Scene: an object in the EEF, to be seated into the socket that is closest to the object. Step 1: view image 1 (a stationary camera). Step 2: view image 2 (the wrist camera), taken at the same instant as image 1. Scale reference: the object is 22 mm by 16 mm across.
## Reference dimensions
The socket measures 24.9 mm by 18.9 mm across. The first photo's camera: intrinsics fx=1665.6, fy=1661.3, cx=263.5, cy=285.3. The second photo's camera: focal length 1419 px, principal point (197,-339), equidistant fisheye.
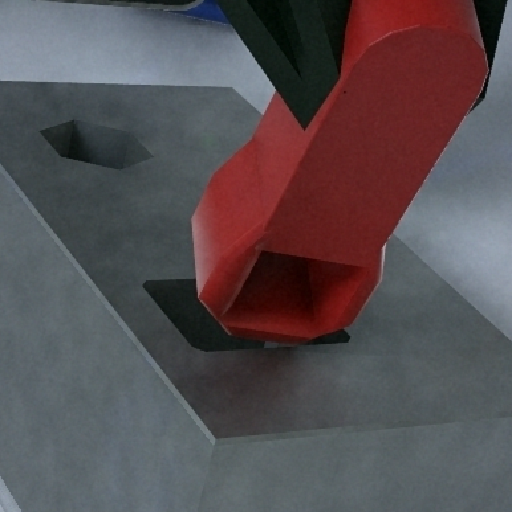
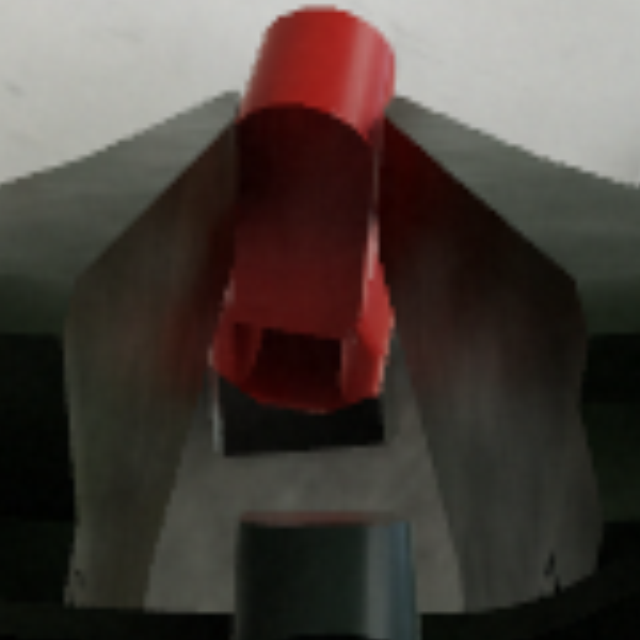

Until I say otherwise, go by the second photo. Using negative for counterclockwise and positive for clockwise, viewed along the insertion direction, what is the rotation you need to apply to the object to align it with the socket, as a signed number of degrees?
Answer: -16°

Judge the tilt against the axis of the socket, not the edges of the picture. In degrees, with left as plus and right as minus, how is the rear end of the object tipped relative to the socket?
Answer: -2°

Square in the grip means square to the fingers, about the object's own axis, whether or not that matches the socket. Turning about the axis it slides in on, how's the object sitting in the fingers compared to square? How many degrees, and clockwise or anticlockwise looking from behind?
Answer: 11 degrees clockwise

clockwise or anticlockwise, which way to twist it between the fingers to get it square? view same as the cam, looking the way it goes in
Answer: anticlockwise

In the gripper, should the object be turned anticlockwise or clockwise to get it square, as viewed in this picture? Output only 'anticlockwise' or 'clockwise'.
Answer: anticlockwise

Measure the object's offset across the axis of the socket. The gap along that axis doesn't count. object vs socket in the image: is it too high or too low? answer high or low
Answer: high

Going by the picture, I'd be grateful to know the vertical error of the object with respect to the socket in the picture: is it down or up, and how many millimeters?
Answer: Up, 2.0 mm

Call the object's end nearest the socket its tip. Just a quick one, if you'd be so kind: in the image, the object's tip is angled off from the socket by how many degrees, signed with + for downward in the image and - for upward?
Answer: +23°

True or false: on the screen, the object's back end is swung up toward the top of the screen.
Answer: True
